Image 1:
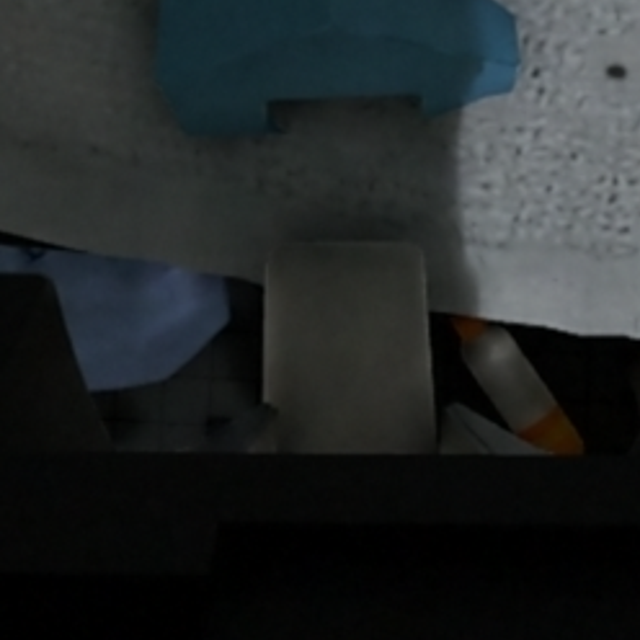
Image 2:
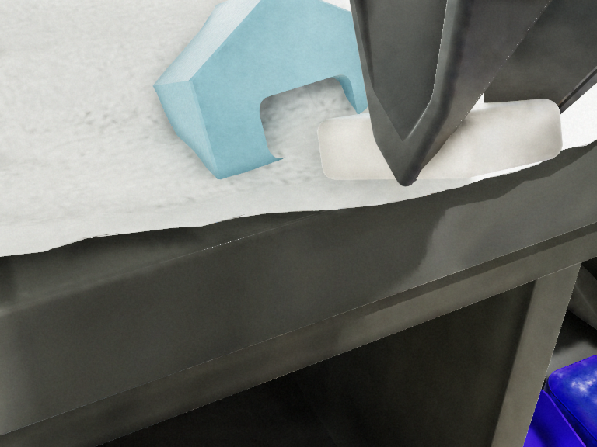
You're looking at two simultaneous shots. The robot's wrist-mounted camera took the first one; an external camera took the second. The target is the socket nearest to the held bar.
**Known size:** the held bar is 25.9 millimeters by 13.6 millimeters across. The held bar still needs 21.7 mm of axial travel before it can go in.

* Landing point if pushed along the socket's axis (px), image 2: (314, 140)
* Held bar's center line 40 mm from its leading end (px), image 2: (484, 136)
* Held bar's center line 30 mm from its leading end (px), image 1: (350, 442)

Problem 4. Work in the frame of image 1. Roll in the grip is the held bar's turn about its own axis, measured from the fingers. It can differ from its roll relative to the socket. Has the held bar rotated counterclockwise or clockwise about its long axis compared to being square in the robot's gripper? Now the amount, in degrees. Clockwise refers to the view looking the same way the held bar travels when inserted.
Clockwise, 6°
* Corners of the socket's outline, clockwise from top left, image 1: (256, 100), (424, 93), (422, 127), (267, 133)
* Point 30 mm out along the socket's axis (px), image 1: (346, 290)
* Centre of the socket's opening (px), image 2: (310, 115)
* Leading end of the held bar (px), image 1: (342, 248)
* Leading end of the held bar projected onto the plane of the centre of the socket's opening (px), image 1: (340, 127)

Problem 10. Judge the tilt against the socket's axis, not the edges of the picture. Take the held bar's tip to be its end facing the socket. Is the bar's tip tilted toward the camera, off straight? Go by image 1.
No.

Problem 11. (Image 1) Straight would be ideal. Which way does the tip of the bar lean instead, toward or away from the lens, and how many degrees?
Away from the lens, 2°
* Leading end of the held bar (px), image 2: (361, 142)
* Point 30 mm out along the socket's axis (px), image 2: (379, 114)

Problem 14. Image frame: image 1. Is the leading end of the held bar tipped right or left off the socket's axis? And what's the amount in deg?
Left, 1°
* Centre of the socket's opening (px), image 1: (342, 114)

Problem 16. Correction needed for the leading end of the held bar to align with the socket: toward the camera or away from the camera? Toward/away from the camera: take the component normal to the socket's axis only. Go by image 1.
Toward

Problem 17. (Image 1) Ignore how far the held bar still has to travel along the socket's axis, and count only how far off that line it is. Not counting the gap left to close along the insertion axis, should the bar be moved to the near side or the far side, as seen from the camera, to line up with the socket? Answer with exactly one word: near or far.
near

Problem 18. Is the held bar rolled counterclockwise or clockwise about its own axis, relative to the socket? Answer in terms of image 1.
Clockwise
